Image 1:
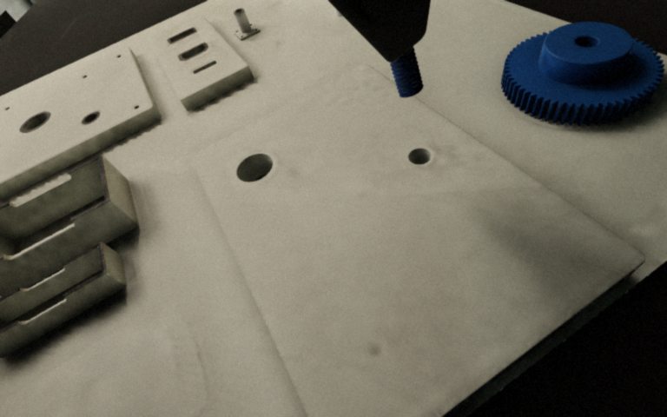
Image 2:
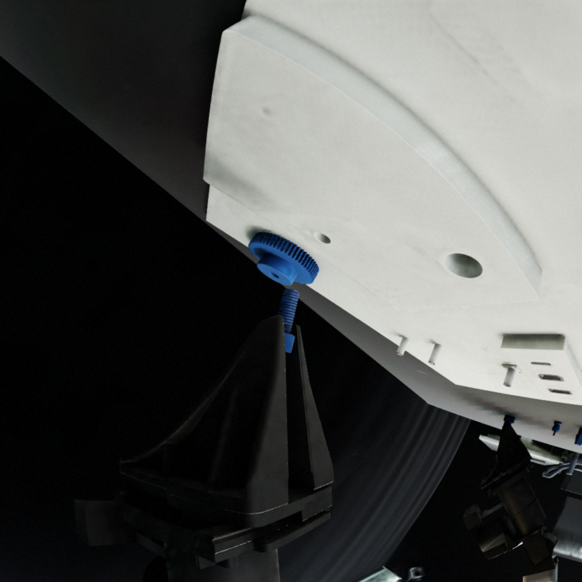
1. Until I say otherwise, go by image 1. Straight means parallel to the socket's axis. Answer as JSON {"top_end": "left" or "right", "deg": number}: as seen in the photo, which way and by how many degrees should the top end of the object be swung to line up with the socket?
{"top_end": "right", "deg": 12}
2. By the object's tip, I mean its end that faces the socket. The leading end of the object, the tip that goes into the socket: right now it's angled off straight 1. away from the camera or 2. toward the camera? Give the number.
2
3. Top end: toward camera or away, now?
away
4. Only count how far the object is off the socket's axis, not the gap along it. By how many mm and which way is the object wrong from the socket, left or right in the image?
2.4 mm left
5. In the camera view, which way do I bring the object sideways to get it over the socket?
To the right
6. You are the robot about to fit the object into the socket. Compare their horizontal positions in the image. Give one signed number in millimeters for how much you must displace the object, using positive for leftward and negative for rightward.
-2.4 mm
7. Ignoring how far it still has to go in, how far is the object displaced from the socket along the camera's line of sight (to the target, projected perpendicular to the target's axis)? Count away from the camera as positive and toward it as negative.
-4.2 mm
